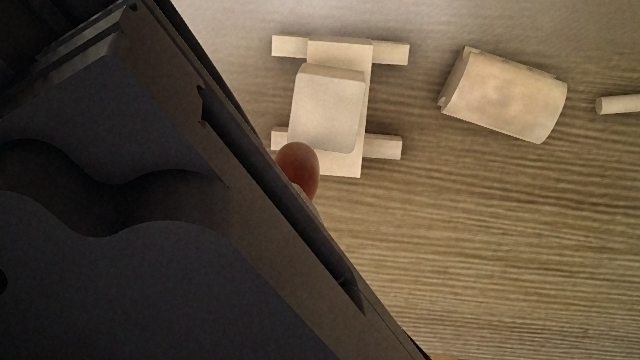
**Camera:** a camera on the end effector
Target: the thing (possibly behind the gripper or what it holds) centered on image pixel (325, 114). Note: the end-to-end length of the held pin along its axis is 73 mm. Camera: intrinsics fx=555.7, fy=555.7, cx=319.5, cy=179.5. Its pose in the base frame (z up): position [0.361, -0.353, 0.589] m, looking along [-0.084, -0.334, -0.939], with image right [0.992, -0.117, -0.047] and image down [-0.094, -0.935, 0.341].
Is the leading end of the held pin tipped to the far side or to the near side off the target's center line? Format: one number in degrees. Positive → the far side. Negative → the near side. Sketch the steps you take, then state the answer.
Leading end at (297, 160)
20 mm back along its center line: (293, 179)
If it were straight, that would be at (292, 177)
The difference has a component of 2.0 px to the far side
At about 2.56 px/mm, that's 2.0 / 2.56 = 0.8 mm
Its rear end leans asin(0.8 / 20) = 2° that way, so its leading end points to the near side
Answer: -2
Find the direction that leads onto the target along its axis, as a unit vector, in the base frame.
[0.00, 0.00, -1.00]
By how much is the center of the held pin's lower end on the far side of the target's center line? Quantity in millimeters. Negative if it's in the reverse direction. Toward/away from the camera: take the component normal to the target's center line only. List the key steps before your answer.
Leading end at (297, 160), target at (325, 114)
Gap along the axis ≈ 8.9 mm
Pushed straight on, it lands at (298, 153)
Its miss has a component of 44.7 px to the far side
Scale that way ≈ 2.36 px/mm
Offset = 44.7 / 2.36 = 18.9 mm
Answer: 18.9
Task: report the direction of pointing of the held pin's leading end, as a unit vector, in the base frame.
[-0.02, 0.05, -1.00]
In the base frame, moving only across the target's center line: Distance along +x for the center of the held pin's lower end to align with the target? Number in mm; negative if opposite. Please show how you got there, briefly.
Move right ≈ 7.0 mm, along [0.94, -0.33, 0.00]
Move to the far side ≈ -18.9 mm, along [-0.33, -0.94, 0.00]
x: 7.0 × 0.94 + -18.9 × -0.33 = 12.8 mm
Answer: 12.8
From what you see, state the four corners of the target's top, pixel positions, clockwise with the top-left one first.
(296, 70), (366, 82), (352, 155), (286, 144)
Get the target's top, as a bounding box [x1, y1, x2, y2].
[286, 70, 366, 155]
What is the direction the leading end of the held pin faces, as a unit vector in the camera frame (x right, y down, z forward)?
[0.02, -0.38, 0.92]
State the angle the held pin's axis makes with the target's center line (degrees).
3 deg
